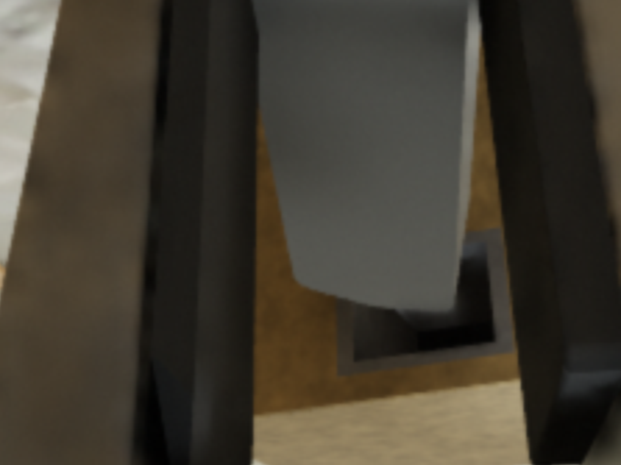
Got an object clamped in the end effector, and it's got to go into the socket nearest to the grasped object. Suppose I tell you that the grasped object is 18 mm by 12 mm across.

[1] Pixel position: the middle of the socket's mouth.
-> (420, 300)
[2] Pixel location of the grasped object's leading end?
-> (384, 254)
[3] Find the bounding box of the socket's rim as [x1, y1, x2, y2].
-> [350, 241, 495, 361]
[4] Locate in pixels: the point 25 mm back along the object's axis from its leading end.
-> (379, 168)
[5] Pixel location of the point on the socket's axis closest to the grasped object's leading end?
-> (370, 243)
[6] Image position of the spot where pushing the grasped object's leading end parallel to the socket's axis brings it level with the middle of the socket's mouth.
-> (433, 311)
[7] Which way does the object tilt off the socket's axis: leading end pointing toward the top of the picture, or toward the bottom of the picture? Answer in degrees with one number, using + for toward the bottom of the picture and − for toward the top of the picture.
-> 1
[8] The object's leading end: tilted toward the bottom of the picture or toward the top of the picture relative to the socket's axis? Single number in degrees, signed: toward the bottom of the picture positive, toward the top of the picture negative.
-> 1
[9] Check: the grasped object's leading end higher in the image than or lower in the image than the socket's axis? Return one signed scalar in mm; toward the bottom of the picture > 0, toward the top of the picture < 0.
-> 1.5
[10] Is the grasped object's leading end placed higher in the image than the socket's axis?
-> no
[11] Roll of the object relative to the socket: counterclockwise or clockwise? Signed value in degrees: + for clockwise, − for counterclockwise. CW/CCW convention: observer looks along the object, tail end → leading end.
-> 13
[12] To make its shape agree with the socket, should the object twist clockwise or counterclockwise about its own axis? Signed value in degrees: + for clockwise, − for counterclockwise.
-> -13
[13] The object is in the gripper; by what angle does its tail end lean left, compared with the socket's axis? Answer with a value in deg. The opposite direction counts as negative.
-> -15
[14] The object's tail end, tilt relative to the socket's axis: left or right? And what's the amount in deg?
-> right, 15°
